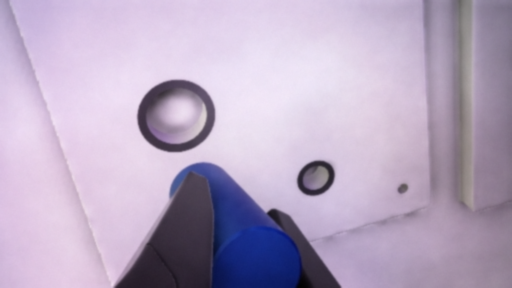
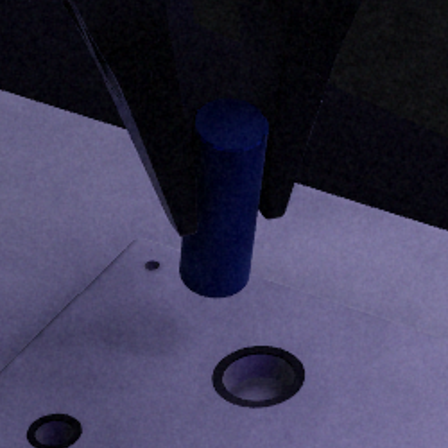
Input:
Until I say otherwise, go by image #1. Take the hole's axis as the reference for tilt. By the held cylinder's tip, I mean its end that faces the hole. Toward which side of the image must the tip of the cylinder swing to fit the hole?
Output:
Right
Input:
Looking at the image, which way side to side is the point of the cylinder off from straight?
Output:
Left
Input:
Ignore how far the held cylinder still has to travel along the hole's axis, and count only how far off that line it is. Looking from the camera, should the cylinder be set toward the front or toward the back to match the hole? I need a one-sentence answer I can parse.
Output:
It should be set toward the front.
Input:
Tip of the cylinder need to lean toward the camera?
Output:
Yes
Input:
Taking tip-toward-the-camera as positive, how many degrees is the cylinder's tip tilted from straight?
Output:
-12 degrees
